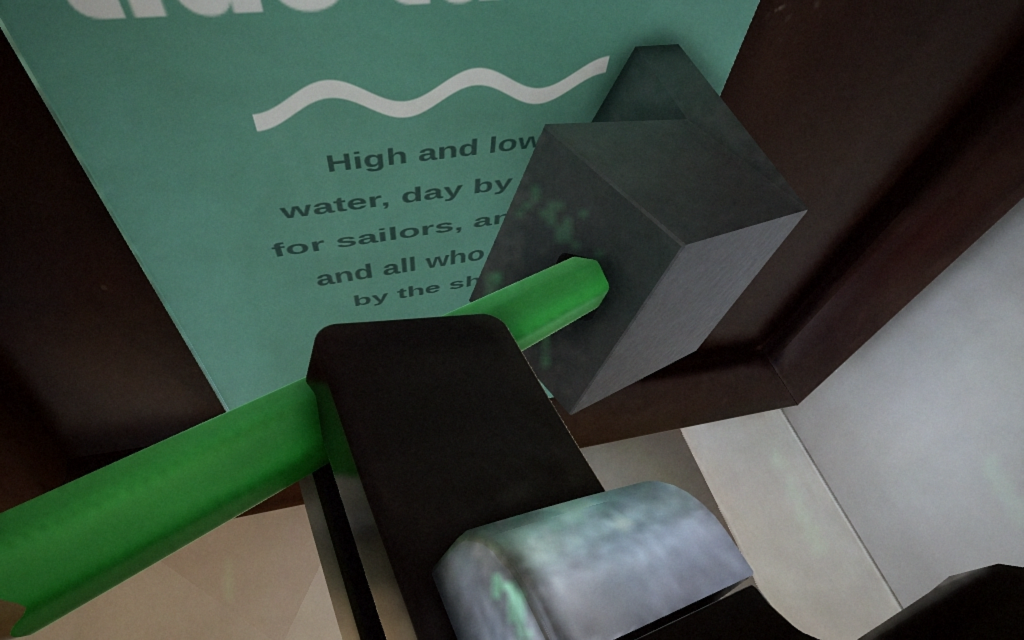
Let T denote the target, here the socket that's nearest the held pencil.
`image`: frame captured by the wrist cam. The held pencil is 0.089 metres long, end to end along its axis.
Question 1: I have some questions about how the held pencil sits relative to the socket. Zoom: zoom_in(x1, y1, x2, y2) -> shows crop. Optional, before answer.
zoom_in(450, 120, 750, 420)
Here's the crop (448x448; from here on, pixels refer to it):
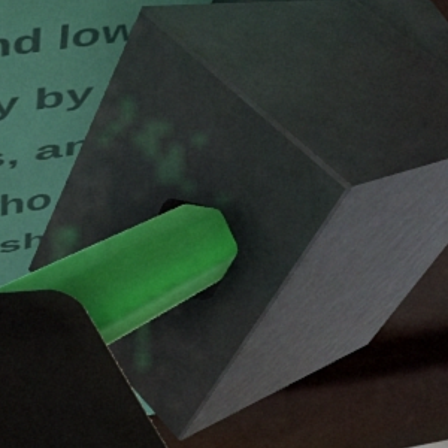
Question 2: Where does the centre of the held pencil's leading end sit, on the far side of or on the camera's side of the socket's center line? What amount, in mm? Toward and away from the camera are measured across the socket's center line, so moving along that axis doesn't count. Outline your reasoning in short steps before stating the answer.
Leading end at [202, 241], socket at [187, 249]
Gap along the axis ≈ 5.5 mm
Pushed straight in, it lands at [234, 232]
Its miss has a component of 49.5 px towards the camera
Scale that way ≈ 6.83 px/mm
Offset = 49.5 / 6.83 = 7.2 mm
Final answer: 7.2 mm to the camera's side
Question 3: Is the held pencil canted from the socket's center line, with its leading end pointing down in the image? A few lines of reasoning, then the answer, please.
Leading end at [202, 241]
10 mm back along its center line: [147, 270]
If it were straight, that would be at [139, 261]
The difference has a component of 10.9 px down in the image
At about 10.13 px/mm, that's 10.9 / 10.13 = 1.1 mm
Its rear end leans asin(1.1 / 10) = 6° that way, so its leading end points up in the image
Final answer: No
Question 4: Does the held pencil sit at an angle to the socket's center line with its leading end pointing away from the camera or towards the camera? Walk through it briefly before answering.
If it were straight, the held pencil would be seen about 41° from end-on
It's seen about 37° from end-on
Its rear end leans 41 - 37 = 4° towards the camera, so its leading end points away from the camera
Final answer: Away
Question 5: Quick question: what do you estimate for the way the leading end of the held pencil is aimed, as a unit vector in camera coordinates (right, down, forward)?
[0.62, -0.32, 0.71]
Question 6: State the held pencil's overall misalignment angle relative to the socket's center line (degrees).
7
